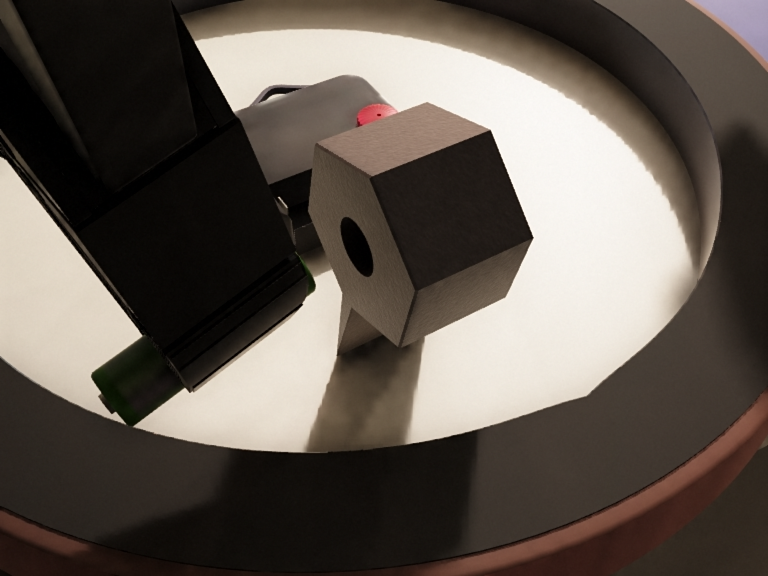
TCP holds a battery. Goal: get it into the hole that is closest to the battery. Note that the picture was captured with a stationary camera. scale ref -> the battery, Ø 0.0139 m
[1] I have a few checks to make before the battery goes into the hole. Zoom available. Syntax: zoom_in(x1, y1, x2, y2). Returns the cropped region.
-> zoom_in(10, 50, 440, 480)
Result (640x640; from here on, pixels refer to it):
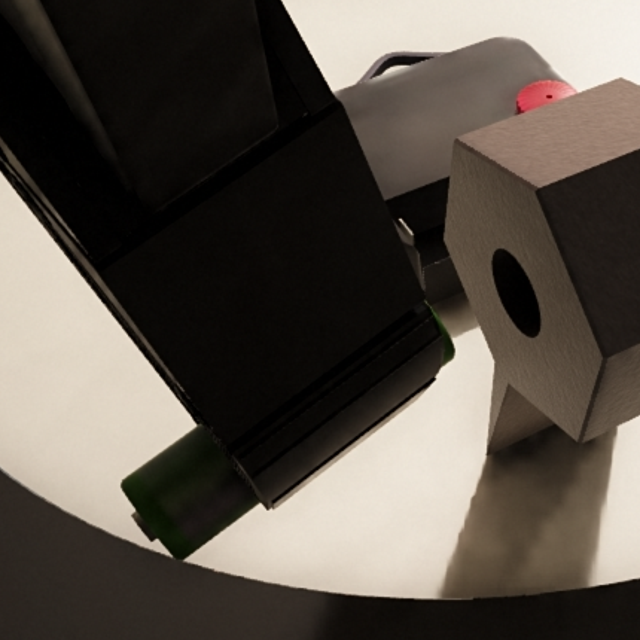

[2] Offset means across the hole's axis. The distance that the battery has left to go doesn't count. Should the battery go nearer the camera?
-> No

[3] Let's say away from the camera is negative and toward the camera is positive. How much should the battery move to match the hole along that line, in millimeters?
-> -3.6 mm

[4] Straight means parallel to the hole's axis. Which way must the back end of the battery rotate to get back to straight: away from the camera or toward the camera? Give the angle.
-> Toward the camera, 6°

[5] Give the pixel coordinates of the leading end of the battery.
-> (430, 317)

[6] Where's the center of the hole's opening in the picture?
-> (515, 293)

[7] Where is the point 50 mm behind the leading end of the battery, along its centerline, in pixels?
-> (142, 527)

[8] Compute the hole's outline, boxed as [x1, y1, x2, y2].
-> [491, 248, 540, 337]

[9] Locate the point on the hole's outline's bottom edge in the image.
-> (534, 337)

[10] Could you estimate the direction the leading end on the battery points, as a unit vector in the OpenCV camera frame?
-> [0.77, -0.59, 0.25]

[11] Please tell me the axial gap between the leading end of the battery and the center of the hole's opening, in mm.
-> 15.3 mm

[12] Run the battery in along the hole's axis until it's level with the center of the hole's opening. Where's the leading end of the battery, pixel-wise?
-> (519, 279)

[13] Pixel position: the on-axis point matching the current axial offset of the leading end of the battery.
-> (427, 330)
